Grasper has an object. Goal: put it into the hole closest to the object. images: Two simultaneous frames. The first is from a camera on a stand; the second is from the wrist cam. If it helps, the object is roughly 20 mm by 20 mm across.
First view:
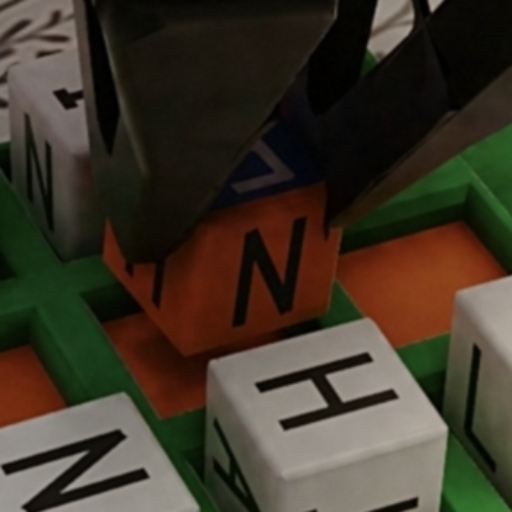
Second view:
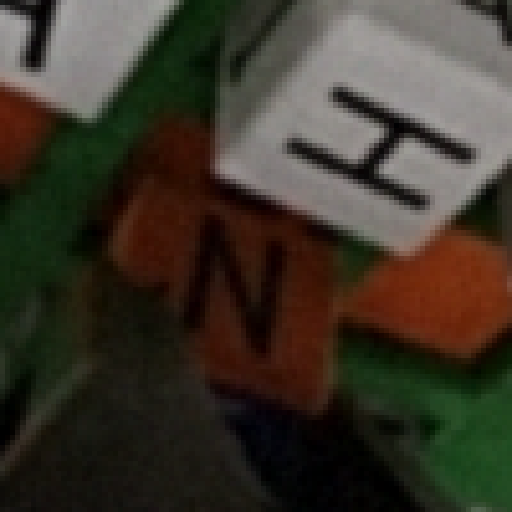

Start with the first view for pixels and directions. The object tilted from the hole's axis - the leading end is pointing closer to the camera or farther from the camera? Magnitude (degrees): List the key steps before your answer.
If it were straight, the object would be seen about 49° from end-on
It's seen about 52° from end-on
Its rear end leans 52 - 49 = 3° farther from the camera, so its leading end points closer to the camera
Answer: Closer, 3°
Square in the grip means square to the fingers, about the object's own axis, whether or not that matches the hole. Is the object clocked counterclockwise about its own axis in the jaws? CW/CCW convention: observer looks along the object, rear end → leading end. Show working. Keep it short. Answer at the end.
Across its leading end, its midline runs from (139, 311) to (286, 269)
Square in the fingers, that would run from (131, 300) to (295, 281)
So it's rolled about 13° counterclockwise
Answer: Yes
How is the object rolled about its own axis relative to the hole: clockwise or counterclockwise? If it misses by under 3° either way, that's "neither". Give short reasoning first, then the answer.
Across its leading end, its midline runs from (139, 311) to (286, 269)
Matched to the hole, that would run from (135, 306) to (290, 274)
So it's rolled about 6° counterclockwise
Answer: Counterclockwise
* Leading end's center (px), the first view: (214, 290)
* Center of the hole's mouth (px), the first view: (210, 326)
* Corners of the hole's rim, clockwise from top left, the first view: (79, 292), (257, 242), (343, 361), (159, 417)
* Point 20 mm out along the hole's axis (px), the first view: (213, 194)
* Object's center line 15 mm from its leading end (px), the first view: (228, 186)
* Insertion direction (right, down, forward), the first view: [-0.02, 0.73, 0.68]
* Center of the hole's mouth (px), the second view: (212, 227)
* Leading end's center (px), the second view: (208, 268)
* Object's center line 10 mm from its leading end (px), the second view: (193, 346)
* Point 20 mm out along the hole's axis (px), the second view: (200, 389)
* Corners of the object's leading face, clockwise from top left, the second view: (149, 164), (346, 242), (260, 358), (81, 290)
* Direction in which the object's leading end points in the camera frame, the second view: [0.14, -0.53, 0.84]
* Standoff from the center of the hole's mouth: 5.9 mm
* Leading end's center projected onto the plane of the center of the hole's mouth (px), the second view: (212, 224)
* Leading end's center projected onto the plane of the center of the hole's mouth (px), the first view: (213, 328)
